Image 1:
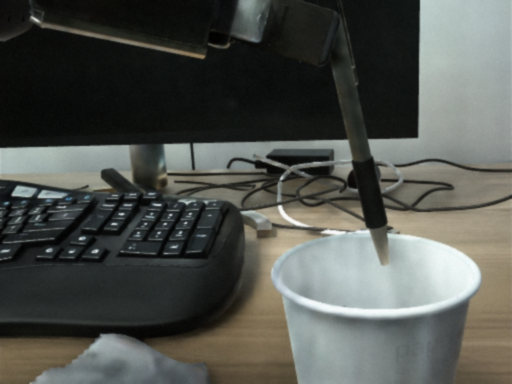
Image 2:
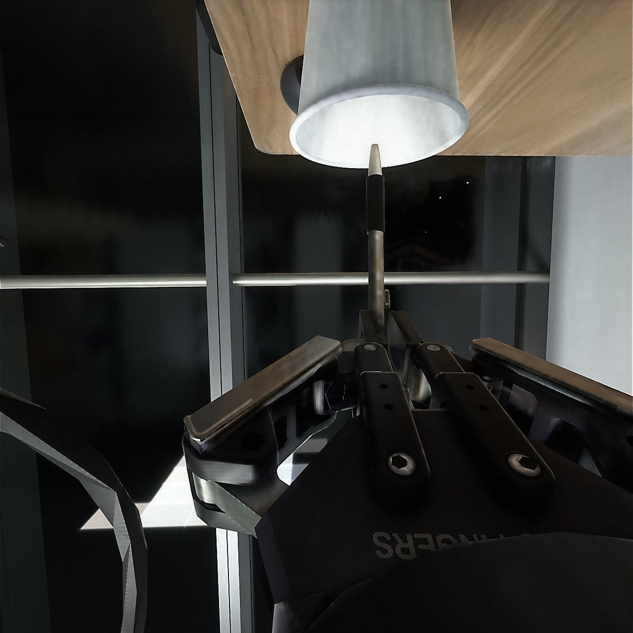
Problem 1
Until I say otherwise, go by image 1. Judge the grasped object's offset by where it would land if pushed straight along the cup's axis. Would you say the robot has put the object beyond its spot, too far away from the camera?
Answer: Yes

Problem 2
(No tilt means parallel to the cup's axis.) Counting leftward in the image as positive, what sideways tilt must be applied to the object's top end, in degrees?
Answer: -12°

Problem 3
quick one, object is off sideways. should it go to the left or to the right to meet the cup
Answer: to the left
